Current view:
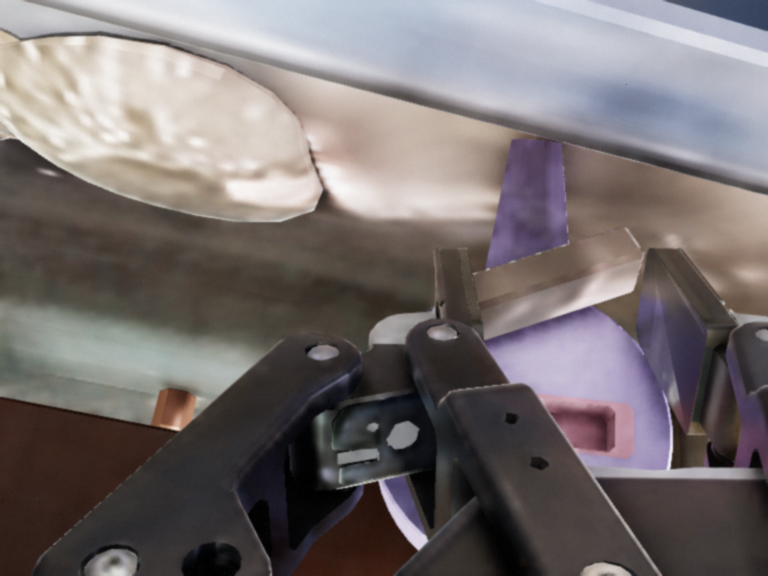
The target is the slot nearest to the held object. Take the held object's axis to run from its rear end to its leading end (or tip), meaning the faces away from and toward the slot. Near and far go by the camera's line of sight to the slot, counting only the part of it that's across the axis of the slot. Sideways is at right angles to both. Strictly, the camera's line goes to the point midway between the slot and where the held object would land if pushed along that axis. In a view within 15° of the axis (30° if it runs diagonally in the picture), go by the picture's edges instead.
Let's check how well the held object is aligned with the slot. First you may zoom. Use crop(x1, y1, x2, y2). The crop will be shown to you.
crop(300, 70, 700, 470)
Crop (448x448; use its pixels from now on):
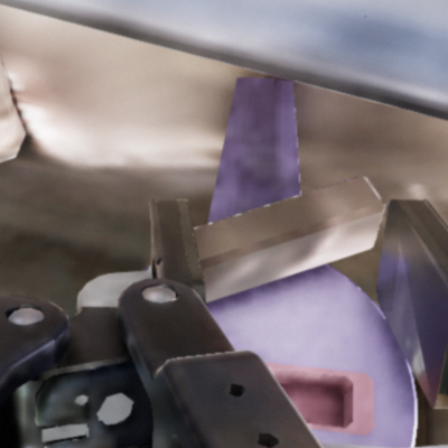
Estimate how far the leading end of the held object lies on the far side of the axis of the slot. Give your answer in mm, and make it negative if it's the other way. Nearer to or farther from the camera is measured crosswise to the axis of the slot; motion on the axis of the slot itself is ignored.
25.5
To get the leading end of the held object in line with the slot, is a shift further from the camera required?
no
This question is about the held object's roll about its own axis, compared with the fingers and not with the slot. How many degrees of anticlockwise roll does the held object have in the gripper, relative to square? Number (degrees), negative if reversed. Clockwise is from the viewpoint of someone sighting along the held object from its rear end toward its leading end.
20.9
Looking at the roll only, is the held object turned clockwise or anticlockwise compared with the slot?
anticlockwise
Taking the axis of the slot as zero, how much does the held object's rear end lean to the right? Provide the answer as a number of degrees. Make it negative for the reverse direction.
-3.0
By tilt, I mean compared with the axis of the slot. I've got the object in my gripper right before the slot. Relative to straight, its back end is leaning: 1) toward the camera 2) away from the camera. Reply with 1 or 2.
2
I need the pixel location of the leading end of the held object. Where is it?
(276, 261)
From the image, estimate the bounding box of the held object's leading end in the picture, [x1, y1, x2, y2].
[176, 215, 376, 310]
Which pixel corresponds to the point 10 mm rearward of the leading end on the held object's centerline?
(283, 230)
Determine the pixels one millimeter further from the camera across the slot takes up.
5.2
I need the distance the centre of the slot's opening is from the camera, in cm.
17.2 cm
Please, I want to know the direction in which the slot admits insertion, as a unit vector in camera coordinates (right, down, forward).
[0.05, 0.44, 0.90]
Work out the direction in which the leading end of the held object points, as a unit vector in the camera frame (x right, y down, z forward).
[0.04, 0.58, 0.81]
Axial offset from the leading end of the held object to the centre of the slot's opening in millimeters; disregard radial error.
3.6 mm
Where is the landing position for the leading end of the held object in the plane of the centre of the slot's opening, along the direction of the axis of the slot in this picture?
(274, 269)
